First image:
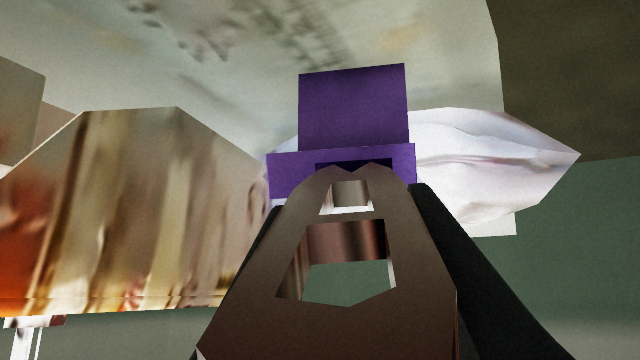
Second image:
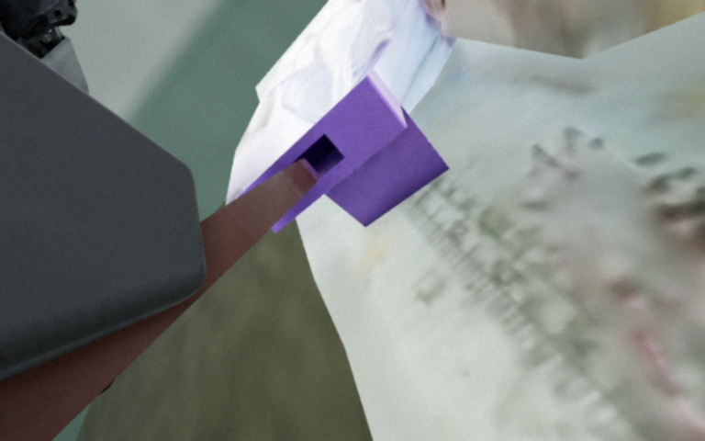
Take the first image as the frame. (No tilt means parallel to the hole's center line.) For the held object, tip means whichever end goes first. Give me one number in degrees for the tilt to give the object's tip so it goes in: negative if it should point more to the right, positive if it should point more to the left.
-5°
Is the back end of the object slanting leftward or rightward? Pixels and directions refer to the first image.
It slants rightward.
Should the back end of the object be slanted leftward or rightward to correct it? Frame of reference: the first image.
It should be slanted leftward.
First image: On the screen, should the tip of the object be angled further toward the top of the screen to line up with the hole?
No
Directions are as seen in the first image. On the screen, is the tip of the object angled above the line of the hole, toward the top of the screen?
Yes
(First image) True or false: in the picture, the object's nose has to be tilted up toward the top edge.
False
